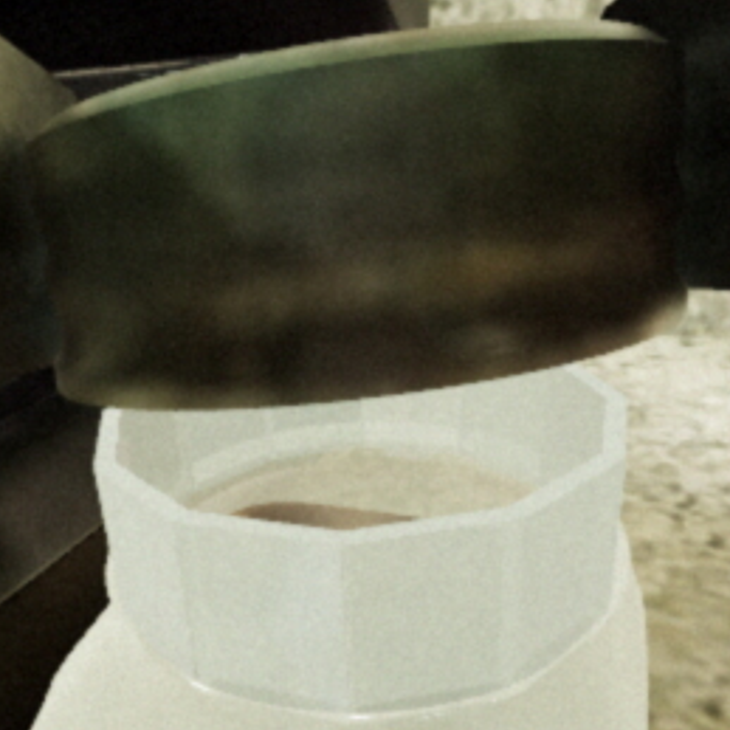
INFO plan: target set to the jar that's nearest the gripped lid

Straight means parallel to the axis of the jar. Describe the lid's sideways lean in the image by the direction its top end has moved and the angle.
Left, 4°
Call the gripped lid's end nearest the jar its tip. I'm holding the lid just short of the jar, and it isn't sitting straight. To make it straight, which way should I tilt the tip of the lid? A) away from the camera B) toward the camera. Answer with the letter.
A
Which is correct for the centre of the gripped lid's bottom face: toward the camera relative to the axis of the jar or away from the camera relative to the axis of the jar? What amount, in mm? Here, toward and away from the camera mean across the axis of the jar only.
Away, 2.0 mm
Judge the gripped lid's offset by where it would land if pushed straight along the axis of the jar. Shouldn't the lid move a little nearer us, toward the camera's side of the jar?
Yes
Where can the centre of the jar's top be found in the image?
(353, 404)
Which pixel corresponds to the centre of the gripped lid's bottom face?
(360, 335)
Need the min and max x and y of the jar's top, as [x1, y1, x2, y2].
[93, 328, 629, 540]
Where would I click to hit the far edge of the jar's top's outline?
(351, 328)
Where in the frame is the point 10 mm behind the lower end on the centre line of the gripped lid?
(345, 197)
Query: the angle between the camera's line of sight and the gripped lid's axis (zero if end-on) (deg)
82°
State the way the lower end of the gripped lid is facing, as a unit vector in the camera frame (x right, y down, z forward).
[0.12, 0.96, 0.25]
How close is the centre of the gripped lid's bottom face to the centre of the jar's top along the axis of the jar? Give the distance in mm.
4.7 mm
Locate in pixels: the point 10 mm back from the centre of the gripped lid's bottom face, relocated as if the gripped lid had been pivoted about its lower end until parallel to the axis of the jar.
(354, 197)
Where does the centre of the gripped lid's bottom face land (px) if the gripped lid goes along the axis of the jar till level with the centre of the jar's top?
(362, 393)
